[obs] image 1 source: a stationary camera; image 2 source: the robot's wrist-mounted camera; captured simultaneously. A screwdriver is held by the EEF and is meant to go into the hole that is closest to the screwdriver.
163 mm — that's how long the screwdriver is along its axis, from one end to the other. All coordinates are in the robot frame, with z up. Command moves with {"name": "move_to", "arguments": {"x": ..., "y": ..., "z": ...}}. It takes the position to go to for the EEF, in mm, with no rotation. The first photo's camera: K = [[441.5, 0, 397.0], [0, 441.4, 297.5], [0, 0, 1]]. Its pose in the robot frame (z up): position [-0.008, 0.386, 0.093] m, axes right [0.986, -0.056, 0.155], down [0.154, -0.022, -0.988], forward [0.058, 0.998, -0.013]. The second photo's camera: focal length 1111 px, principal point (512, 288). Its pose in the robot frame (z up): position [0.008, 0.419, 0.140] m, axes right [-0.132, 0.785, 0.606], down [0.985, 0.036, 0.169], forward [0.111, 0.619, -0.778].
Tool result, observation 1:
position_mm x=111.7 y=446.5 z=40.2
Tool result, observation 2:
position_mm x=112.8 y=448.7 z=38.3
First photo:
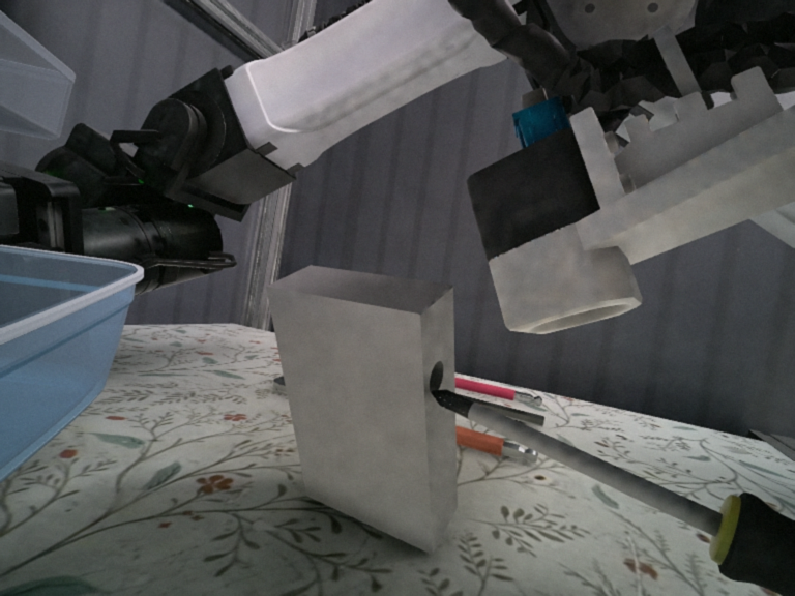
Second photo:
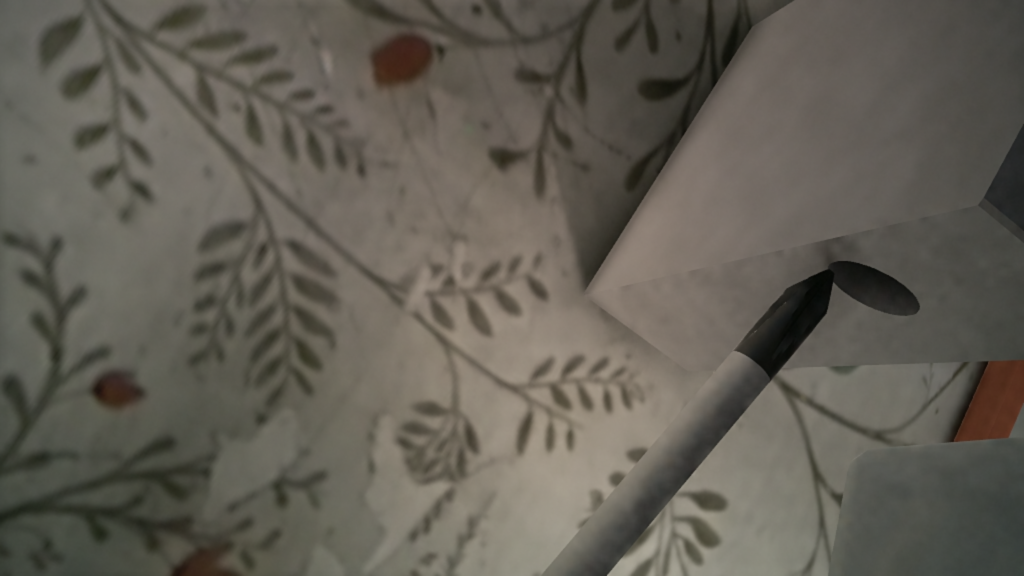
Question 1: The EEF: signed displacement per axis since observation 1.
x=1.1 y=2.2 z=-1.9

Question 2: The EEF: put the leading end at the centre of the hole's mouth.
{"name": "move_to", "arguments": {"x": 113.9, "y": 450.6, "z": 42.8}}

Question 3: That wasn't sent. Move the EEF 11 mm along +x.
{"name": "move_to", "arguments": {"x": 123.8, "y": 448.7, "z": 38.3}}
